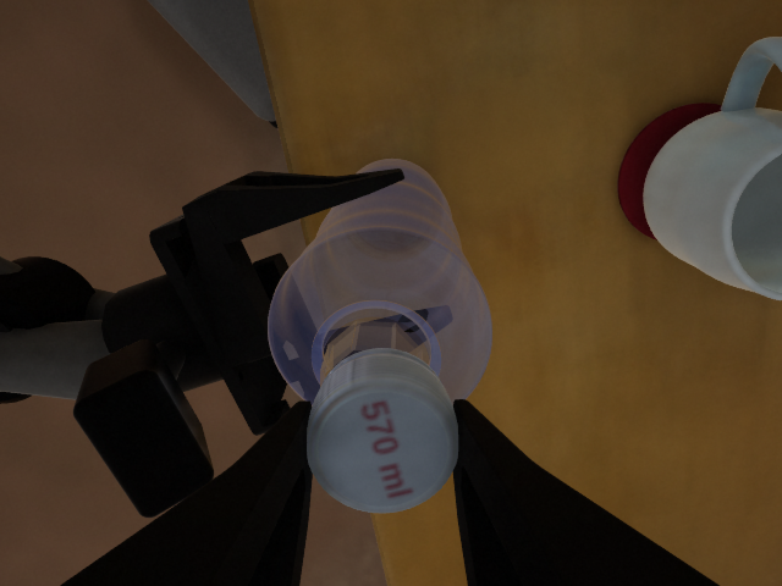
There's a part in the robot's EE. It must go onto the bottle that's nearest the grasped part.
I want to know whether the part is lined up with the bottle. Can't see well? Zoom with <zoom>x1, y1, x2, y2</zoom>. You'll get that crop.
<zoom>290, 310, 490, 510</zoom>
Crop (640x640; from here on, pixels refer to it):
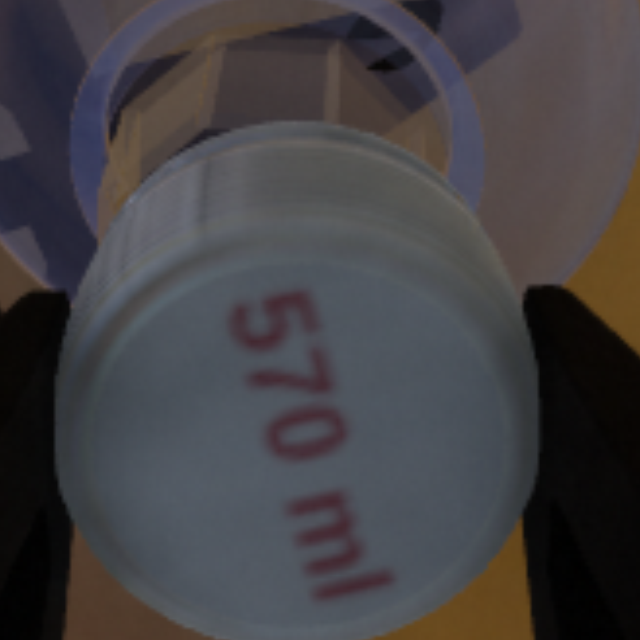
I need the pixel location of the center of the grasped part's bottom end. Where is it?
(295, 313)
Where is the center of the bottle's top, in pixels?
(261, 263)
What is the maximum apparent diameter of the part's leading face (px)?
418 px
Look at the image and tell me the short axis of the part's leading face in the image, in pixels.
375 px
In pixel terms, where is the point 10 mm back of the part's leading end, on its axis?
(296, 382)
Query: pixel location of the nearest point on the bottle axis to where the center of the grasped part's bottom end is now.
(258, 293)
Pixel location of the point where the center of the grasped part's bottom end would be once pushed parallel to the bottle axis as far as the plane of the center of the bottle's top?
(297, 283)
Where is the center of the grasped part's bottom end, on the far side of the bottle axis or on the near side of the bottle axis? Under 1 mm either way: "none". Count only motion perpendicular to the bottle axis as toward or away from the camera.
far side
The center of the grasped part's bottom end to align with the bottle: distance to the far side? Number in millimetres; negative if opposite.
-1
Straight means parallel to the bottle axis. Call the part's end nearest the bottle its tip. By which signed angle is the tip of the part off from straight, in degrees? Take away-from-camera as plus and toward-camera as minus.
+5°
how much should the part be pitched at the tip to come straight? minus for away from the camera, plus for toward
+5°
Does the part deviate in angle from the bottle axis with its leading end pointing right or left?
left
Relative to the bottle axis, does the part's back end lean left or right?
right
